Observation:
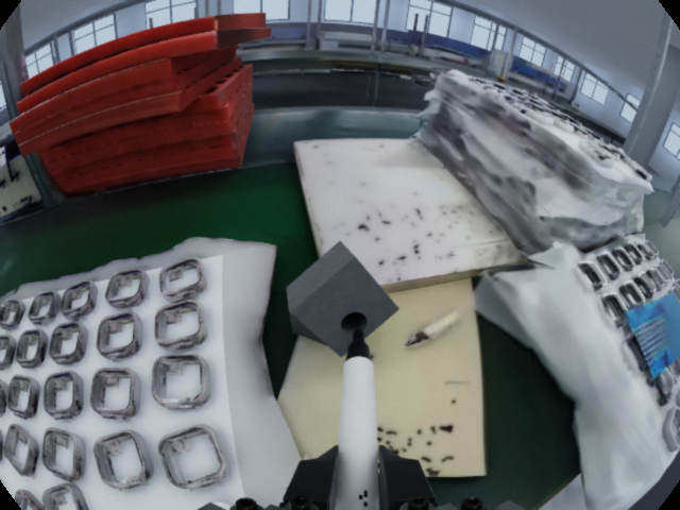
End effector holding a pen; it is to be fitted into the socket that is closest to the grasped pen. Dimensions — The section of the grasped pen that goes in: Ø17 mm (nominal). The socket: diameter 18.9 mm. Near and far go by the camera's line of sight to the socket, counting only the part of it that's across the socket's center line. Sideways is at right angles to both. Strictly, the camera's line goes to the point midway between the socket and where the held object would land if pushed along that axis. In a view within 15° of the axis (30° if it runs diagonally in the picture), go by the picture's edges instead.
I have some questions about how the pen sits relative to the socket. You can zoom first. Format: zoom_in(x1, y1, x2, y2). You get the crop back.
zoom_in(330, 290, 460, 420)
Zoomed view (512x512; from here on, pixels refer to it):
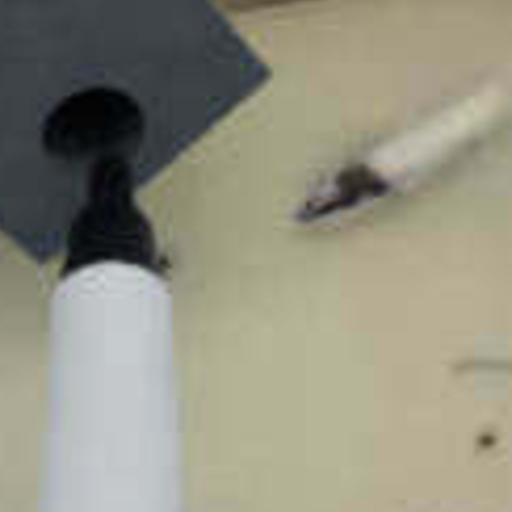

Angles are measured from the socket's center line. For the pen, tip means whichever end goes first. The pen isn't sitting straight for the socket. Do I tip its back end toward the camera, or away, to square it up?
Toward

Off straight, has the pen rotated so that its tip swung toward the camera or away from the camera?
Toward the camera
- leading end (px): (110, 156)
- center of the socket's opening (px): (93, 134)
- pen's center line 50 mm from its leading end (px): (110, 395)
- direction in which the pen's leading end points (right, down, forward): [0.05, -0.43, 0.90]
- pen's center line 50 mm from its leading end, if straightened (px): (216, 346)
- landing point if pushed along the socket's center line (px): (93, 125)
